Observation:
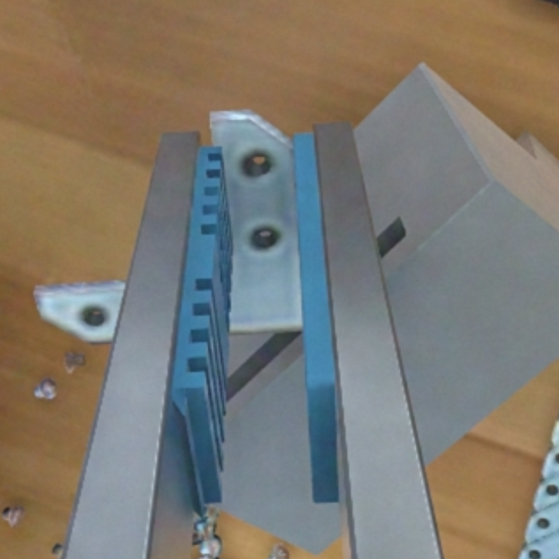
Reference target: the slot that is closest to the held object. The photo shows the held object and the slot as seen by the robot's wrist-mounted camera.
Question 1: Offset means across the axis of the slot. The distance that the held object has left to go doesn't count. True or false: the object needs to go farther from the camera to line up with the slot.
True
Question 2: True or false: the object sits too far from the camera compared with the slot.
False
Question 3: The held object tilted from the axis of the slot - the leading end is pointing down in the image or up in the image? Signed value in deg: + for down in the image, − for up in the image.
-0.5
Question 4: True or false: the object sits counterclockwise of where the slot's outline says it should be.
False.
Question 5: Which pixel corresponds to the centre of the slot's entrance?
[299, 321]
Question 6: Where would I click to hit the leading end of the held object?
[310, 327]
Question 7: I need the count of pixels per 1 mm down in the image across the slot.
5.7
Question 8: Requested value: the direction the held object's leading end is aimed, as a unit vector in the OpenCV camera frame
[0.73, 0.55, 0.40]
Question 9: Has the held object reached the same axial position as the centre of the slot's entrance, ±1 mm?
yes
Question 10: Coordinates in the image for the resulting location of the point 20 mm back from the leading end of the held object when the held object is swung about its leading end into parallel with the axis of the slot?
[223, 272]
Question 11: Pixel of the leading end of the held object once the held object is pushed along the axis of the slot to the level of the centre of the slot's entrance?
[313, 328]
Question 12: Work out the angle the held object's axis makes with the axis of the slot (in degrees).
0.5
